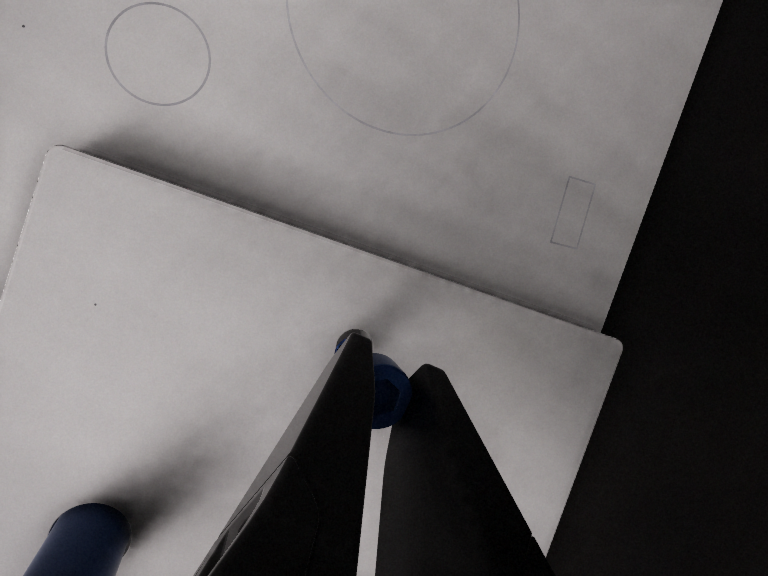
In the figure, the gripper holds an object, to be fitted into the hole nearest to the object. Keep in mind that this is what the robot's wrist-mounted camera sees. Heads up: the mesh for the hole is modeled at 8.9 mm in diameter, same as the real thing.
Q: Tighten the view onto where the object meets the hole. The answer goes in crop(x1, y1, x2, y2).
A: crop(290, 290, 400, 400)
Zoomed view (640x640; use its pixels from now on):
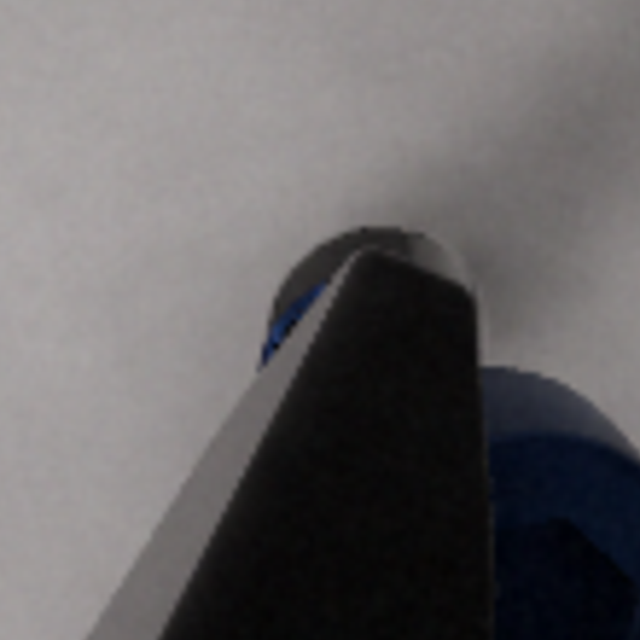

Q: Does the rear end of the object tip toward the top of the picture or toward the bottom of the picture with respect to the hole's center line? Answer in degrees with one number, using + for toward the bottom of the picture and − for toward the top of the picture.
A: 2

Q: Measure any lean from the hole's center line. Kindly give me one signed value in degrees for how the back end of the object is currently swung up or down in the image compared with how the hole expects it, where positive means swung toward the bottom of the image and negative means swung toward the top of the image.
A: +2°

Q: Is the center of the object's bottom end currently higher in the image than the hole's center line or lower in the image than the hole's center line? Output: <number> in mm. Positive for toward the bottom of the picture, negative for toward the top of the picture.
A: 0.5

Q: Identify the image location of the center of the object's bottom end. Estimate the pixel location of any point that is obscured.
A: [352, 368]

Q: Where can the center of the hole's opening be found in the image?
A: [377, 334]

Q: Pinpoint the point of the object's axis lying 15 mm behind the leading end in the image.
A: [435, 485]

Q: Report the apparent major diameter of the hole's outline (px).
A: 217 px

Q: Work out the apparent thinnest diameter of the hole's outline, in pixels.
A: 202 px

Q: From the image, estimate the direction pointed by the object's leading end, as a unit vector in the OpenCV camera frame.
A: [-0.26, -0.16, 0.95]

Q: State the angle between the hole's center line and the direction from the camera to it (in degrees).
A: 18°

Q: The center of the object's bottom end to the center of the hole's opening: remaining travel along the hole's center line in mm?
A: 3.1 mm

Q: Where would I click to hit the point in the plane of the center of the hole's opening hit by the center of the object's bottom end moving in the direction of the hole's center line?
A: [338, 349]

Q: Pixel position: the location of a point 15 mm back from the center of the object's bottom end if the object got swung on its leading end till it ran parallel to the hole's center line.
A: [433, 474]
